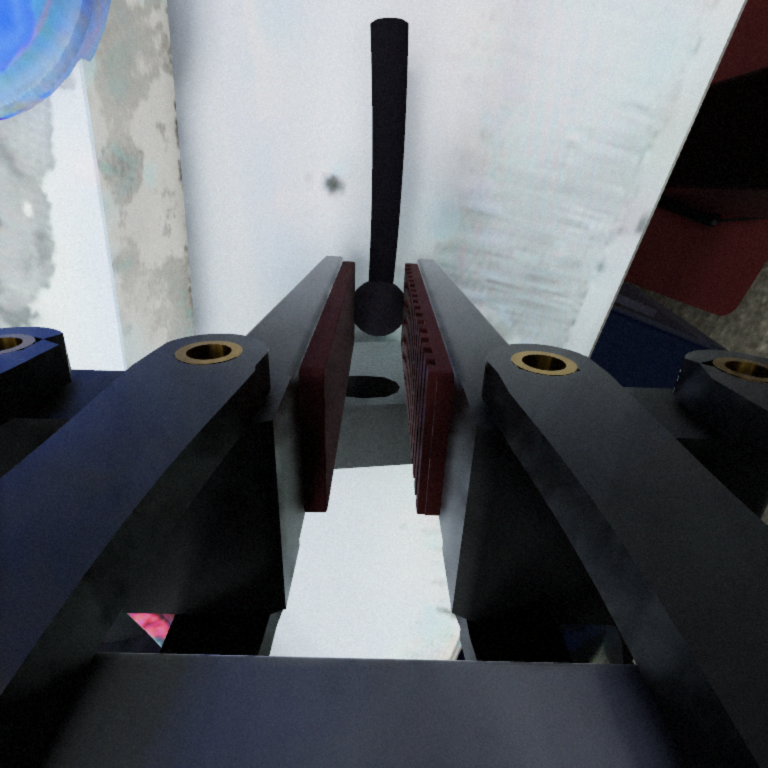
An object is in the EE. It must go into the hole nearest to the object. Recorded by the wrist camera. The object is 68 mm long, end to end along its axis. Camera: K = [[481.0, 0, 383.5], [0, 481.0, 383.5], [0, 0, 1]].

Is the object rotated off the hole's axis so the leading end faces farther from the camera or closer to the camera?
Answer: Closer
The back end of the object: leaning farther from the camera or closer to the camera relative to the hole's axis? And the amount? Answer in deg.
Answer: 2° farther
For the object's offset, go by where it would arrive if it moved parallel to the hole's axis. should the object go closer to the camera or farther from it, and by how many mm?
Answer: closer to the camera, 2.0 mm
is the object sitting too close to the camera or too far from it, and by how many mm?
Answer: too far from the camera, 2.0 mm
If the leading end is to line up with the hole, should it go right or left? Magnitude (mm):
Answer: 3.6 mm left
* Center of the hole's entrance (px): (363, 386)
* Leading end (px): (378, 336)
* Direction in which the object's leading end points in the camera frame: [-0.03, 0.93, 0.35]
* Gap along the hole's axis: 13.3 mm
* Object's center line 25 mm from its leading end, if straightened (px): (380, 235)
